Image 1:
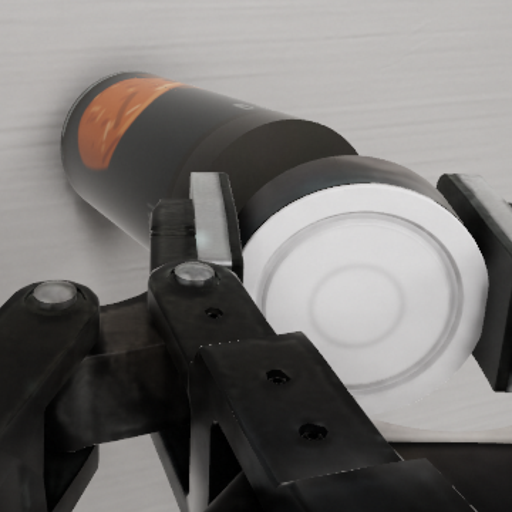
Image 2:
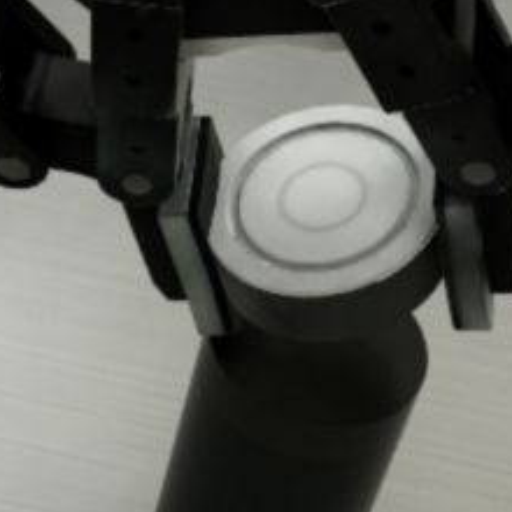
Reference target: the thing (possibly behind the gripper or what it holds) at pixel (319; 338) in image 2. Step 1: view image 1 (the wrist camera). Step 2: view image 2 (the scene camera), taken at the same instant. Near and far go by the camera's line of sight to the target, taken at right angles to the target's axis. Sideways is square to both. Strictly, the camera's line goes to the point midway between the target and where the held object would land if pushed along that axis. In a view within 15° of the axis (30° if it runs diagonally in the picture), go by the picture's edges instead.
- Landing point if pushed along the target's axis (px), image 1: [272, 230]
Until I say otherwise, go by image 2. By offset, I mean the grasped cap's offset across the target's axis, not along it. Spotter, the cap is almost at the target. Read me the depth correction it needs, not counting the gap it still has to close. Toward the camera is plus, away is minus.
-1.4 mm
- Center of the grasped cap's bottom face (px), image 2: [335, 245]
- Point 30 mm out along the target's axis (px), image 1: [375, 272]
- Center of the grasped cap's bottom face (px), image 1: [342, 269]
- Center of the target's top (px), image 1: [284, 223]
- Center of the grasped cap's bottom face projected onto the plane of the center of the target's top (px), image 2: [304, 339]
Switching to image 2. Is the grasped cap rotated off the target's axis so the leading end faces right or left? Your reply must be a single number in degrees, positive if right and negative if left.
21
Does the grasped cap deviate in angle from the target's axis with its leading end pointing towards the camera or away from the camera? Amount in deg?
Away, 11°
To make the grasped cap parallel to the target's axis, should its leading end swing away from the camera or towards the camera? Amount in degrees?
Towards, 11°
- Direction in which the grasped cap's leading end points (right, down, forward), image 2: [0.16, 0.61, 0.77]
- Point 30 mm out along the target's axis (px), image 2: [358, 220]
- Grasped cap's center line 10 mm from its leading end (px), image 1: [353, 298]
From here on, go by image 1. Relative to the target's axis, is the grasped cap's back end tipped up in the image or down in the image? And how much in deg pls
Down, 18°
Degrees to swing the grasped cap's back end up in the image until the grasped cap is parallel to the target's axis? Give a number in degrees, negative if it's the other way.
18
